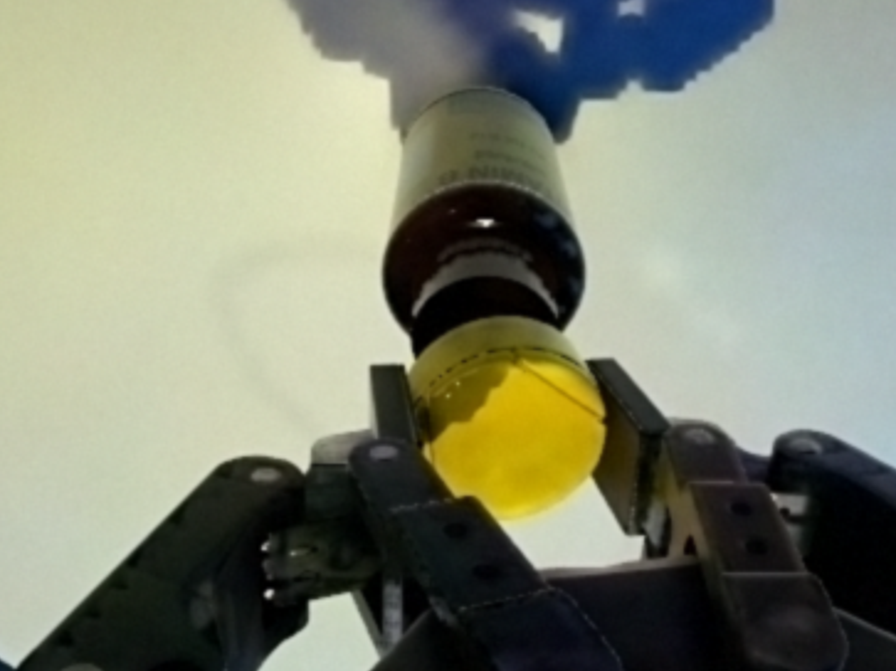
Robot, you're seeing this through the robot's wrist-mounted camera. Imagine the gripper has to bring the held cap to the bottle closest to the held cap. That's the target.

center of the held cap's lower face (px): (494, 398)
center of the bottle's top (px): (485, 340)
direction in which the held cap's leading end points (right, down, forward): [-0.02, -0.52, 0.85]
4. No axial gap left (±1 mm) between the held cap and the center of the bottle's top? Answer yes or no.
no
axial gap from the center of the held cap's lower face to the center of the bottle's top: 1.2 cm
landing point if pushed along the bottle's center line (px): (493, 364)
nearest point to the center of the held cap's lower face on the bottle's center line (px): (485, 374)
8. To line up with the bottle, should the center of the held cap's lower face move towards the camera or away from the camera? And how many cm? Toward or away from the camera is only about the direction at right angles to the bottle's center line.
towards, 0.6 cm
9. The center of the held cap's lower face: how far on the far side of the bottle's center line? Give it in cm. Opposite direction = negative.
0.6
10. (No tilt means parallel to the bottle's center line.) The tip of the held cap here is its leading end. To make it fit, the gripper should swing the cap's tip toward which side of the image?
Right
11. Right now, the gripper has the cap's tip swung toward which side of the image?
Left
